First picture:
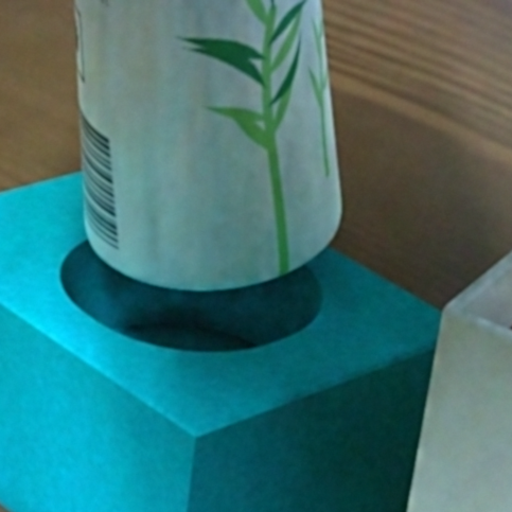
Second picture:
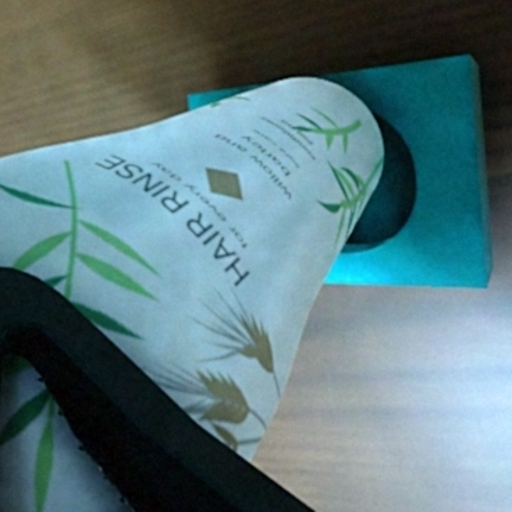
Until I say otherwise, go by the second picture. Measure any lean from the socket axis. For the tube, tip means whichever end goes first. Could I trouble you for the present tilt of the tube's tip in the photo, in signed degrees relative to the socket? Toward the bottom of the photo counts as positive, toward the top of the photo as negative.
-11°
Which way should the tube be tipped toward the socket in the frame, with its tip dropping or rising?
dropping
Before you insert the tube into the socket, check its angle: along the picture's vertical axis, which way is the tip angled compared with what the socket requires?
Up
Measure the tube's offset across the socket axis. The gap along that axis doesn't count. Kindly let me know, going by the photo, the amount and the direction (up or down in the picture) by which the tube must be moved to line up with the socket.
Down, 9 mm
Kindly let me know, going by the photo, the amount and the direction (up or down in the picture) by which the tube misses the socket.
Up, 9 mm
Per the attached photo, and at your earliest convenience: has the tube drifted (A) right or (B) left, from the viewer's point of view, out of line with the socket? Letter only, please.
B
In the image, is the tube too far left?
Yes
